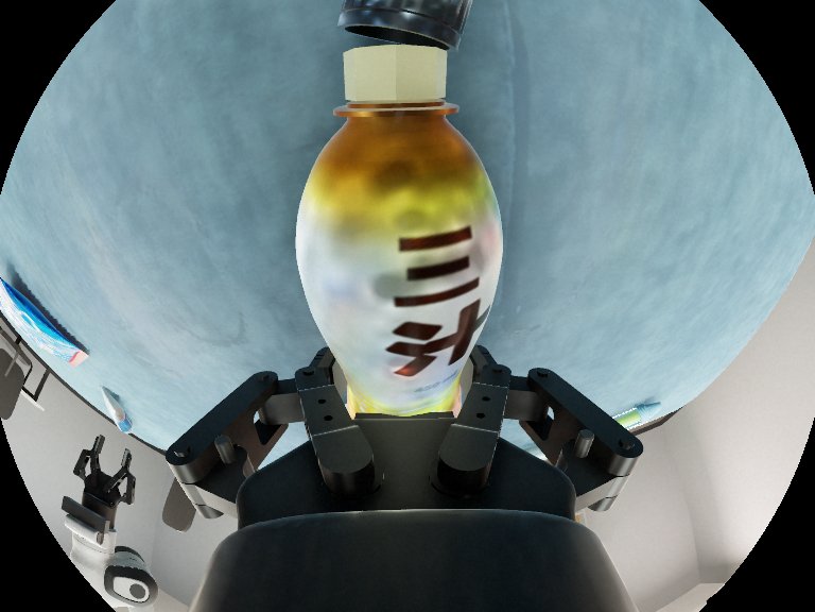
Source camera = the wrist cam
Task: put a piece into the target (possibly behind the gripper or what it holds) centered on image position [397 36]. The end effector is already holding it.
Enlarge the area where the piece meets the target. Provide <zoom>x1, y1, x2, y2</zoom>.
<zoom>150, 0, 550, 400</zoom>
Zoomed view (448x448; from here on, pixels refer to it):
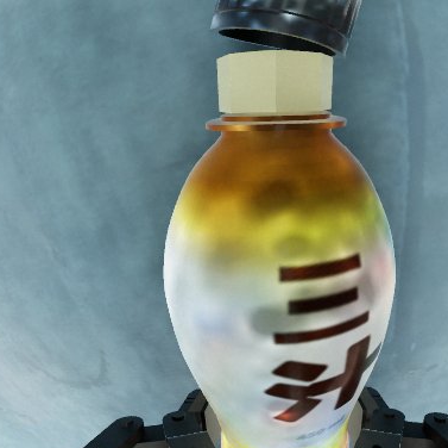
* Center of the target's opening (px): [277, 41]
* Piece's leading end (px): [275, 55]
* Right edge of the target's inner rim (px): [335, 55]
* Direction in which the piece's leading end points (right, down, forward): [0.00, -0.71, -0.70]
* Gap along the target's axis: 3.8 mm
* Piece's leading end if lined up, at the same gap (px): [273, 55]
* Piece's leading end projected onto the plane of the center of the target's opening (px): [279, 40]
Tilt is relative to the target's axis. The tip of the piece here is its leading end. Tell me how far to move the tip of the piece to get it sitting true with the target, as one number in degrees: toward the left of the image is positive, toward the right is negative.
-13.8°
